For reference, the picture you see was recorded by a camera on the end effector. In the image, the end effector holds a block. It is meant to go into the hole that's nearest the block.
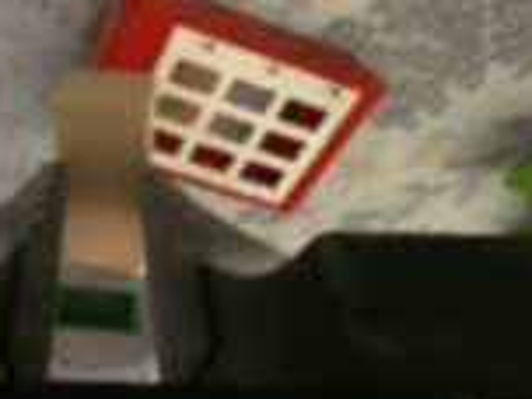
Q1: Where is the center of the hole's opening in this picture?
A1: x=96, y=309

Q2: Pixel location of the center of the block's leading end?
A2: x=108, y=250

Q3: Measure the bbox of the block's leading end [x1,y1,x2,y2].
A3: [69, 229, 145, 273]

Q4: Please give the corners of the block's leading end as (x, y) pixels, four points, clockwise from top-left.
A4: x=78, y=229, x=145, y=239, x=140, y=273, x=69, y=262

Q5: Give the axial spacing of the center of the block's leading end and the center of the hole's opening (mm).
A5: 37 mm

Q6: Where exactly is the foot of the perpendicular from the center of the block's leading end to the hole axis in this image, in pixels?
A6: x=109, y=241

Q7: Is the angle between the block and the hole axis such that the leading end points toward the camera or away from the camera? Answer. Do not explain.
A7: away

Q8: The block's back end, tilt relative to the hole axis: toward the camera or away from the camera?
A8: toward

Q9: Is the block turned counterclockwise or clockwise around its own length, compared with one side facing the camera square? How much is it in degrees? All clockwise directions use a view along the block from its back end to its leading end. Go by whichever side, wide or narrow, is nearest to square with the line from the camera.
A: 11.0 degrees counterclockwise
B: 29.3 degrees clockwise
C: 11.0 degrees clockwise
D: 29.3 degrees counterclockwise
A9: C

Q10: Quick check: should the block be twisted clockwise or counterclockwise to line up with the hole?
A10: counterclockwise

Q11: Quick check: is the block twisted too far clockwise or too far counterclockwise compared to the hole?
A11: clockwise

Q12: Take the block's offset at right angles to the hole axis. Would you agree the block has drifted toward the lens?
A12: Yes

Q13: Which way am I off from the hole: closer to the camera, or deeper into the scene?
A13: Closer to the camera.

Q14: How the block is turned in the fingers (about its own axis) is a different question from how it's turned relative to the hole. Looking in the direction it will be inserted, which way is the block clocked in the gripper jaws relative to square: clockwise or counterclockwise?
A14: Clockwise

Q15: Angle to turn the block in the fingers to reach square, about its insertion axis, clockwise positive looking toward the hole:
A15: -10.2°

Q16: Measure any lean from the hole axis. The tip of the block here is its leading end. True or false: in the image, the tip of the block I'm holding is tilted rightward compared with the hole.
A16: True

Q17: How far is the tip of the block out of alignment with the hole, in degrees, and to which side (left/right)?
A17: 6.5 degrees, right
